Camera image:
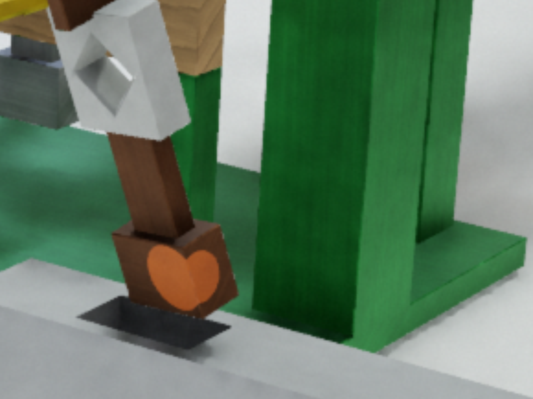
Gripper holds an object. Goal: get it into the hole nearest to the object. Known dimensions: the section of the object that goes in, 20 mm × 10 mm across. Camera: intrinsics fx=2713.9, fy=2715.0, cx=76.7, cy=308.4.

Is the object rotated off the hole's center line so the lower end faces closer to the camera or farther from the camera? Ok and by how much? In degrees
5 deg farther

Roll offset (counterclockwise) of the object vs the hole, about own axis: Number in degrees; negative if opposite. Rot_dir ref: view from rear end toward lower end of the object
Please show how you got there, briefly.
Across its lower end, its midline runs from [166, 311] to [203, 287]
Matched to the hole, that would run from [170, 312] to [198, 286]
So it's rolled about 13° clockwise
So: -13

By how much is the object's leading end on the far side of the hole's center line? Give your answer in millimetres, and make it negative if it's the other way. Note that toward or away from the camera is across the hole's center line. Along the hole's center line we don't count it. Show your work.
Lower end at [184, 299], hole at [153, 321]
Gap along the axis ≈ 6.8 mm
Pushed straight in, it lands at [183, 333]
Its miss has a component of 9.7 px closer to the camera
Scale that way ≈ 1.94 px/mm
Offset = 9.7 / 1.94 = 5.0 mm
So: -5.0

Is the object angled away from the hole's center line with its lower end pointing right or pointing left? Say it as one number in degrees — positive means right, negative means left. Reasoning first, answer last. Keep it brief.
Lower end at [184, 299]
50 mm back along its center line: [115, 54]
If it were straight, that would be at [198, 39]
The difference has a component of 82.0 px left
At about 5.58 px/mm, that's 82.0 / 5.58 = 14.7 mm
Its rear end leans asin(14.7 / 50) = 17° that way, so its lower end points right
So: 17

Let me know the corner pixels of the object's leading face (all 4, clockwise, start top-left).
[130, 303], [167, 279], [240, 295], [203, 320]

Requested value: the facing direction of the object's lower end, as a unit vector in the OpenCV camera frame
[0.26, 0.87, 0.41]

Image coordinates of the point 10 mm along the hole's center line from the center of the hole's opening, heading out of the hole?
[156, 272]
